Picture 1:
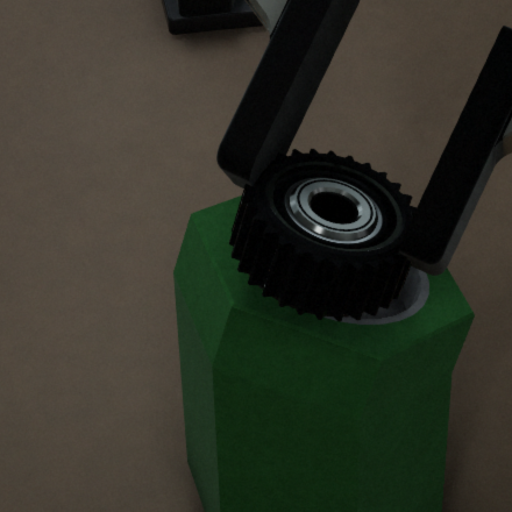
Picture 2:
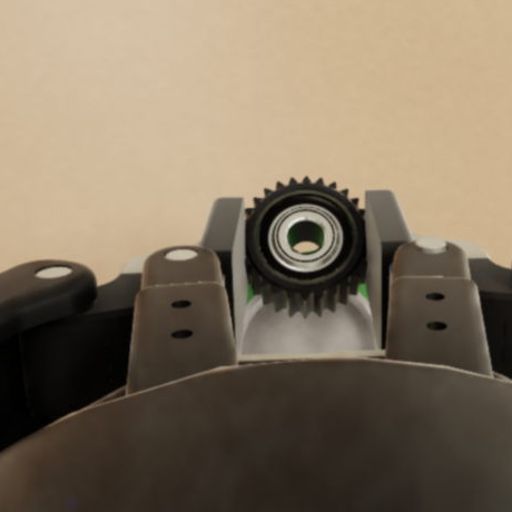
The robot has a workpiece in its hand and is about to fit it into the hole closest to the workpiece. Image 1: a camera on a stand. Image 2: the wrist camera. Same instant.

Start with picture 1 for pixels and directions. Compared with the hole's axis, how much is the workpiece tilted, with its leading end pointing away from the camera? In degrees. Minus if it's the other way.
7

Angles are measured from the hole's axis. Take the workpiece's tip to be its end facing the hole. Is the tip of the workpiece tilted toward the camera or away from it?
away

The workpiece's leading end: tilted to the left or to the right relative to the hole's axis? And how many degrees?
0°

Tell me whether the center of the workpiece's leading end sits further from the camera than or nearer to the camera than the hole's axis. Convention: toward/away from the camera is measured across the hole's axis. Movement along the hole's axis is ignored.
Nearer

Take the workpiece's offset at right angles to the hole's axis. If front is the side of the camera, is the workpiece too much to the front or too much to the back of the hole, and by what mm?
Too much to the front, 17.5 mm.

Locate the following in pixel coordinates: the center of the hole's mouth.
[333, 261]

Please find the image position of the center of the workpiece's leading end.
[315, 262]

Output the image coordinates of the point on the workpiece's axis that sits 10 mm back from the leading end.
[331, 215]

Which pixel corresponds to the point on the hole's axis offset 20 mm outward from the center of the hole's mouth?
[367, 164]

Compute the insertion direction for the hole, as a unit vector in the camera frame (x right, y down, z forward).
[-0.27, 0.82, 0.50]

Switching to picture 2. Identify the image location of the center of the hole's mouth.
[308, 346]

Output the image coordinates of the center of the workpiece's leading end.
[306, 258]

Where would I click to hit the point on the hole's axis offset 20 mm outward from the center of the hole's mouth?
[310, 327]

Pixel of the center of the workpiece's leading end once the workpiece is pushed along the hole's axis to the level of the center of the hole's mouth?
[305, 270]

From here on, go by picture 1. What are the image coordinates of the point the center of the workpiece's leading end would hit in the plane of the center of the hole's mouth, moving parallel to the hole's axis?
[299, 310]

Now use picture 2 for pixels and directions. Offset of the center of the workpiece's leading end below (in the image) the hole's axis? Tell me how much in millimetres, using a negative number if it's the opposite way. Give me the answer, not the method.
-17.6

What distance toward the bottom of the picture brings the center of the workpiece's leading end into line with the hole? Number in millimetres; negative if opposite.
17.6
